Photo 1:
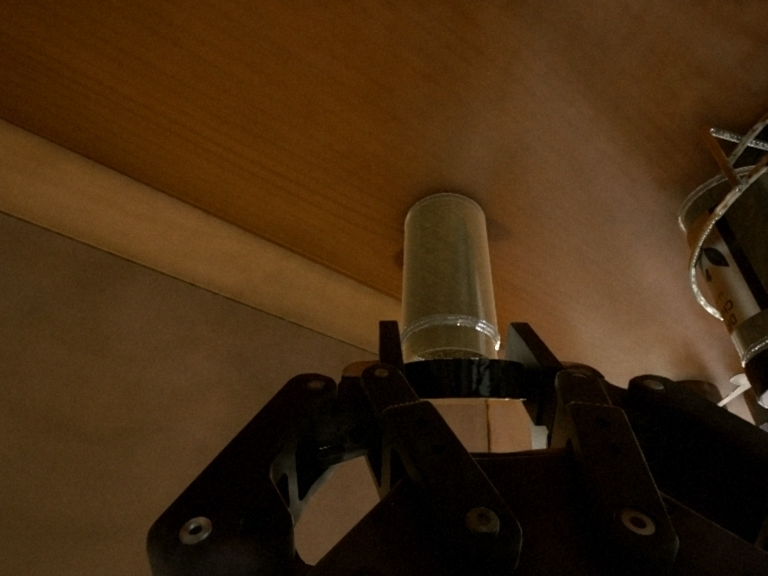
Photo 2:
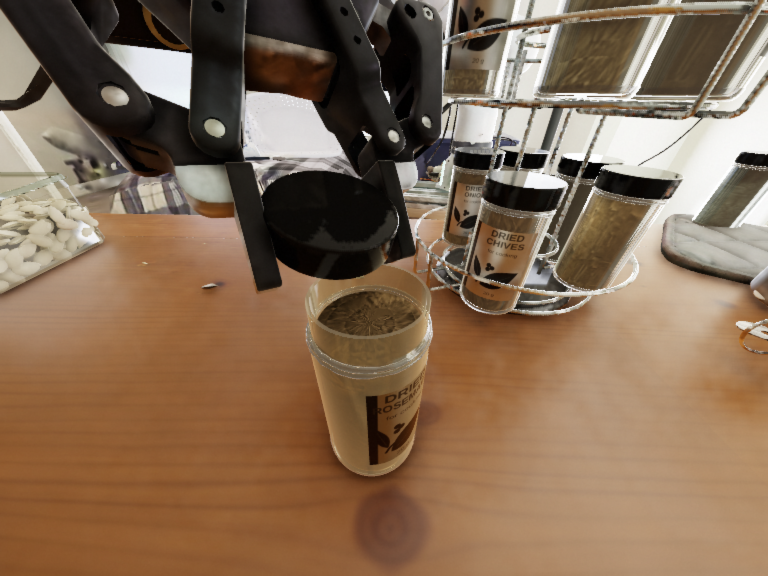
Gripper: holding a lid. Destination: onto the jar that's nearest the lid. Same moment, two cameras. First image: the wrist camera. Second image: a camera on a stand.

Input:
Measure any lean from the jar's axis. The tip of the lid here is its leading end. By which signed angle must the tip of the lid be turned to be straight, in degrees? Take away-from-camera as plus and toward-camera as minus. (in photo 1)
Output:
+19°
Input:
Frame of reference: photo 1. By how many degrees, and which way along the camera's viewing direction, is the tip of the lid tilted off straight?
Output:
19° toward the camera
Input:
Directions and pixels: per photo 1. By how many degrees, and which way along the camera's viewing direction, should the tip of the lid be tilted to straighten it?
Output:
19° away from the camera
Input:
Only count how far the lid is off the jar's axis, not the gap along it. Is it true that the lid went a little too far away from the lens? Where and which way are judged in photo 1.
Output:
No
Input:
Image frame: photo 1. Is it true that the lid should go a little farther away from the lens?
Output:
Yes
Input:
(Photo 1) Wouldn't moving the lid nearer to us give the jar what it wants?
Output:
No
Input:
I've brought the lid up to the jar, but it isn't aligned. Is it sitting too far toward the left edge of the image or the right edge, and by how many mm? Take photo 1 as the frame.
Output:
The right edge, 3.4 mm
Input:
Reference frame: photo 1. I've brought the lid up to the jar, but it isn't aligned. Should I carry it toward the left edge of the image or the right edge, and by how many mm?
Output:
The left edge, 3.4 mm
